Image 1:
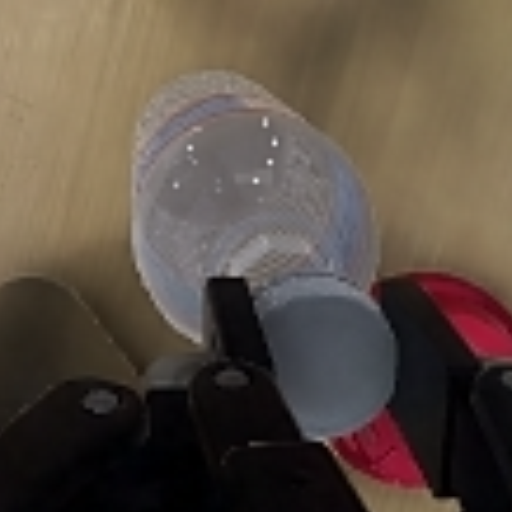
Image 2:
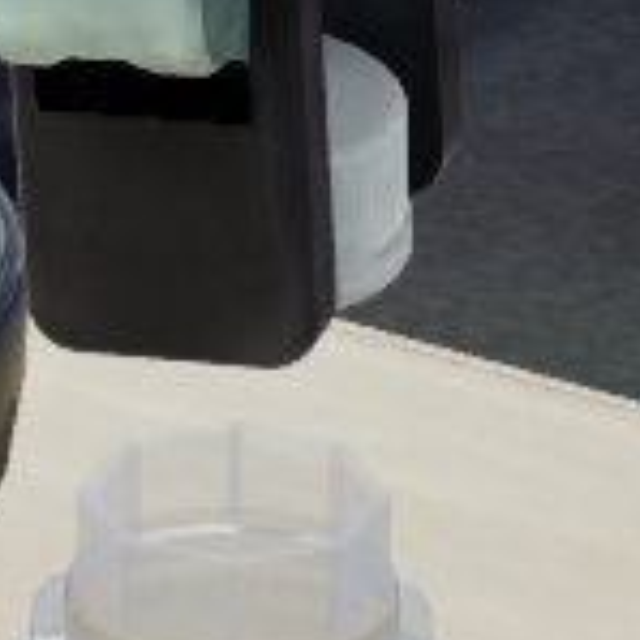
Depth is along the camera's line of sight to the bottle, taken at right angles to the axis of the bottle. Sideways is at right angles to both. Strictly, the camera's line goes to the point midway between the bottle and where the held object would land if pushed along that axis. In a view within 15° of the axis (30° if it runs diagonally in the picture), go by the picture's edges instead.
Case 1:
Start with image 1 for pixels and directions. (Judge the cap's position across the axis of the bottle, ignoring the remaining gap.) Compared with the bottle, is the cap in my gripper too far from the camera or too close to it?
It's too far from the camera.

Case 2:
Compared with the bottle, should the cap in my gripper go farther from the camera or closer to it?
It should go closer to the camera.

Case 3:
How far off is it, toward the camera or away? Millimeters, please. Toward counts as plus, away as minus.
-1.7 mm
